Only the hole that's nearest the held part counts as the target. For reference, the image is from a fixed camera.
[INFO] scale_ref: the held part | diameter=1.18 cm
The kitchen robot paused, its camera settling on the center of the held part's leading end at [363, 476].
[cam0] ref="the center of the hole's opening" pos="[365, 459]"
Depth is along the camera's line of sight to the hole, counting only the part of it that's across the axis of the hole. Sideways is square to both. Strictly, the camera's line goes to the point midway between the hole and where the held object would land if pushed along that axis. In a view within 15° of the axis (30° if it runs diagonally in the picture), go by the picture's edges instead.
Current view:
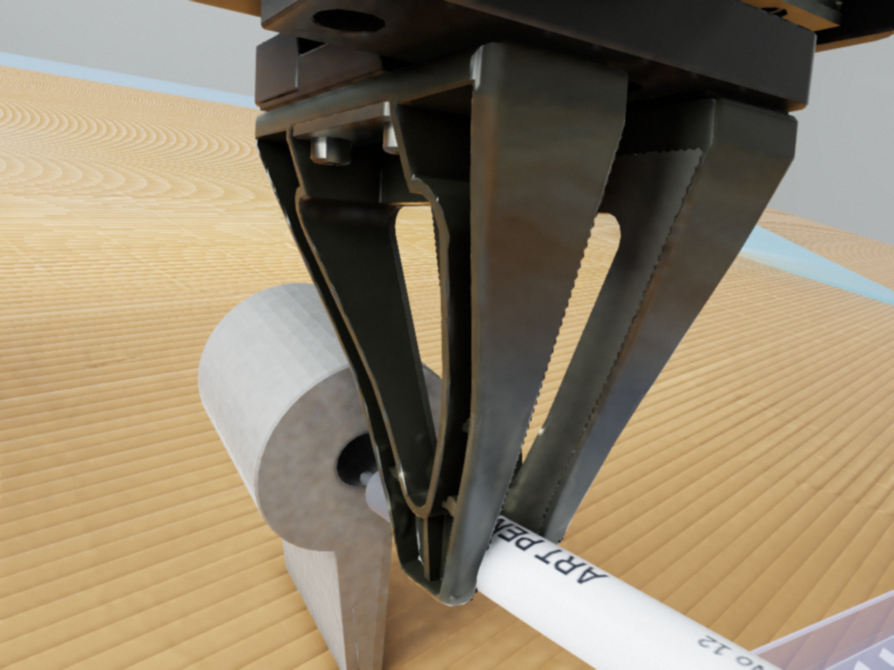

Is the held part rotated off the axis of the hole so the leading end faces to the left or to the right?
Left
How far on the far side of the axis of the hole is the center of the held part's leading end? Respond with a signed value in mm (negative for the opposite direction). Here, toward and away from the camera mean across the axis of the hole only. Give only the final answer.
3
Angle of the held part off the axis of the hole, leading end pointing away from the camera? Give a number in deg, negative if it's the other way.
11
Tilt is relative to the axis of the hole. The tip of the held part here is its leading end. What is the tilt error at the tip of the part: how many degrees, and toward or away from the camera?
11° away from the camera
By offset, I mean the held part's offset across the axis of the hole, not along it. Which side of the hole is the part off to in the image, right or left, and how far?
Left, 2 mm
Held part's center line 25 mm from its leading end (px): [430, 517]
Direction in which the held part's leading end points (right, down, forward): [-0.56, -0.12, 0.82]
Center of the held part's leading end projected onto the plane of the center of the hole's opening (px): [362, 474]
